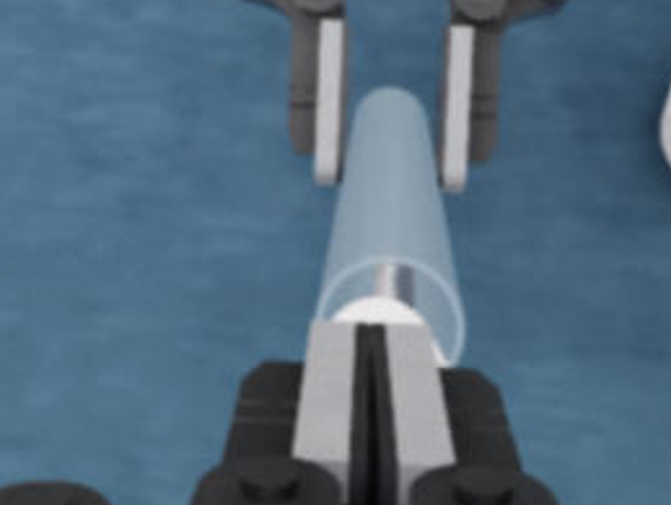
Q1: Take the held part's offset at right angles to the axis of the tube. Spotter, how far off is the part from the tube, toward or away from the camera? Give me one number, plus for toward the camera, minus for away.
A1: -1.6 mm
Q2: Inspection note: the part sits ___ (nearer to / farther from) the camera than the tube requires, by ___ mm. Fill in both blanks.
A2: Farther from, 1.6 mm
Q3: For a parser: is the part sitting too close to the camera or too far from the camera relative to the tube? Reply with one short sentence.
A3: It is too far from the camera.
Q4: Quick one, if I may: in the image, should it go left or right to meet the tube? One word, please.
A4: right
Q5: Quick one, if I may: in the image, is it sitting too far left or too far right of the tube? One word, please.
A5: left
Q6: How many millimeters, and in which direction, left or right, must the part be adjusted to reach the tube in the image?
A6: 1.7 mm, right
